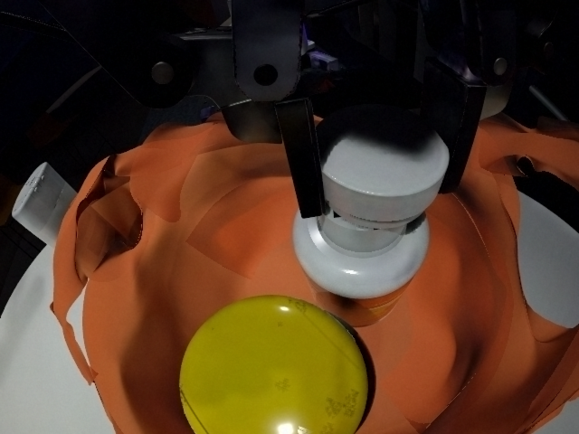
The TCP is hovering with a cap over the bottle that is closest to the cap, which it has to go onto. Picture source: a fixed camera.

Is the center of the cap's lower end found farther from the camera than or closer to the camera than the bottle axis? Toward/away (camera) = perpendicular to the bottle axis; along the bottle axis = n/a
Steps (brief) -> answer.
Leading end at [376, 179], bottle at [363, 187]
Gap along the axis ≈ 1.7 mm
Pushed straight on, it lands at [376, 183]
Its miss has a component of 5.2 px farther from the camera
Scale that way ≈ 2.33 px/mm
Offset = 5.2 / 2.33 = 2.2 mm
Final answer: Farther

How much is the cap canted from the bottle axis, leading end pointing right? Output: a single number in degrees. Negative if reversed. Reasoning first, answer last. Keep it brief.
Leading end at [376, 179]
10 mm back along its center line: [378, 156]
If it were straight, that would be at [378, 156]
The difference has a component of 0.8 px right
At about 3.38 px/mm, that's 0.8 / 3.38 = 0.2 mm
Its back end leans asin(0.2 / 10) = 1° that way, so its leading end points left
Final answer: -1

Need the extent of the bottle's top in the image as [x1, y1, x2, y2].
[313, 153, 412, 230]

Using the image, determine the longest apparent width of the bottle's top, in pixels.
99 px

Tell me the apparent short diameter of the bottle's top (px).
76 px

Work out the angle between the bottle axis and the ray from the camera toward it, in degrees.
41°

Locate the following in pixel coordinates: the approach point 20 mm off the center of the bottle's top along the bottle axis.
[364, 138]

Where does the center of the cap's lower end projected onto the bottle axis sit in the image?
[363, 184]
